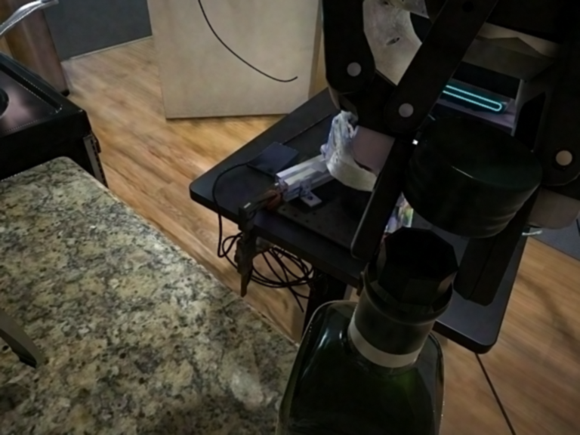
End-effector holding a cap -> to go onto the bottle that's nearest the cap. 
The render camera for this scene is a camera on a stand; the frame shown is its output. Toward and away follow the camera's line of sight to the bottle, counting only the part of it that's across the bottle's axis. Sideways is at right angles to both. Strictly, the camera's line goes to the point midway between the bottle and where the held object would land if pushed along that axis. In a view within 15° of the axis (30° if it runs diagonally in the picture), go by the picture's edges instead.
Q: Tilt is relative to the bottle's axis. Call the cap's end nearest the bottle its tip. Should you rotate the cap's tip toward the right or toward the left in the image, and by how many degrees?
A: Toward the right, 6°
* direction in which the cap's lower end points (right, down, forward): [-0.17, 0.69, 0.70]
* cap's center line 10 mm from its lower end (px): (469, 170)
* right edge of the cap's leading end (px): (506, 222)
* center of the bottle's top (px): (420, 252)
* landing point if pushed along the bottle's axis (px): (423, 262)
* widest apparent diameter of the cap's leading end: 115 px
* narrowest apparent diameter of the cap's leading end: 63 px
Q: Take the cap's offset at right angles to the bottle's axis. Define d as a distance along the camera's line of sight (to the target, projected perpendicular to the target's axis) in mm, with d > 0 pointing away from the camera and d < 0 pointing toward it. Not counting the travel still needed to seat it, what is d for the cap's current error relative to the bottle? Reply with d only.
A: -4
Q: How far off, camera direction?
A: 4 mm too close to the camera.
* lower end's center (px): (453, 197)
